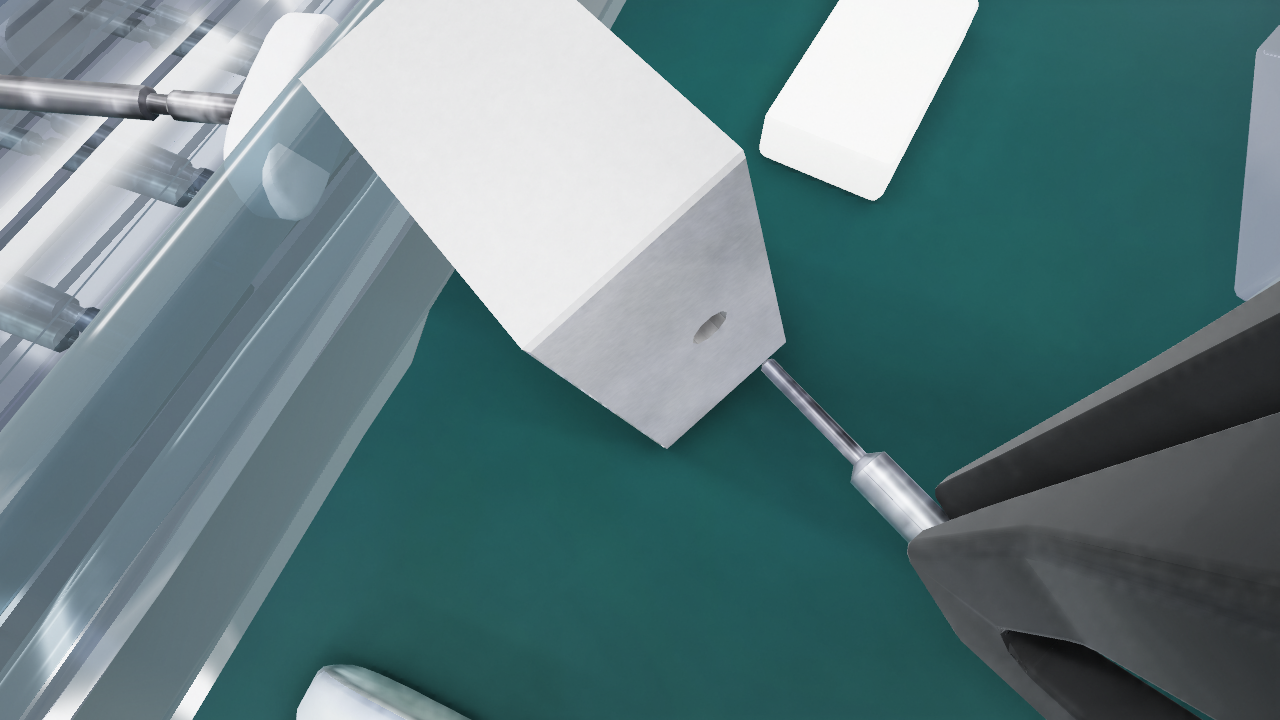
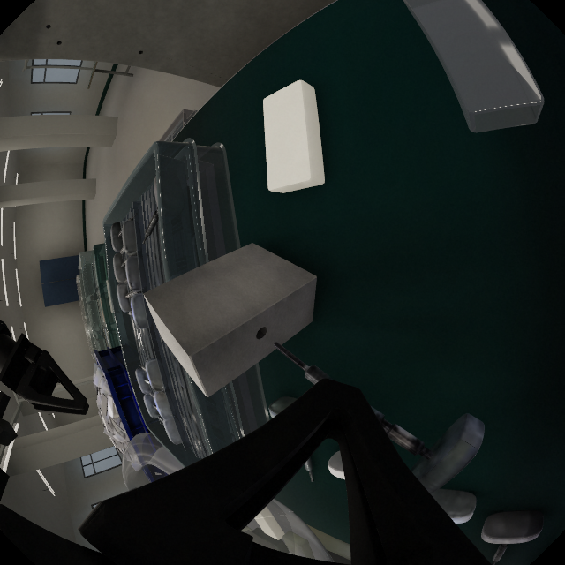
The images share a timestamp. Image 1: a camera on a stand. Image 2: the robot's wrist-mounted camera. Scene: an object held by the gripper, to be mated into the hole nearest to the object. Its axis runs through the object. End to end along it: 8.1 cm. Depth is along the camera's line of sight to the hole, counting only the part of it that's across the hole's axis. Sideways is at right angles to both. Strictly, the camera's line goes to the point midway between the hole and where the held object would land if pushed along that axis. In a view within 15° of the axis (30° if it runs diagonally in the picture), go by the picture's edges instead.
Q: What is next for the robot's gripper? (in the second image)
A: Shift the object 2.4 mm further from the camera. Then slide it straight in.
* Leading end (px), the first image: (765, 362)
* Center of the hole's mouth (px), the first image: (709, 327)
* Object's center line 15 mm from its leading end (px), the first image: (844, 443)
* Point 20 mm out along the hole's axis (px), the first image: (808, 430)
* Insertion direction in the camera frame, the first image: [-0.63, -0.70, 0.35]
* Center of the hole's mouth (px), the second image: (261, 333)
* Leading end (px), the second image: (274, 343)
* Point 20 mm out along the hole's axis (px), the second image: (295, 359)
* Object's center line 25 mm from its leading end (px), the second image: (322, 380)
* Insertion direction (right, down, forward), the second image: [-0.70, -0.42, 0.57]
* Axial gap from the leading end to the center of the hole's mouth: 9.4 mm
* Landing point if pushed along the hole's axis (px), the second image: (259, 331)
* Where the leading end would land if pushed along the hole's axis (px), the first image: (719, 315)
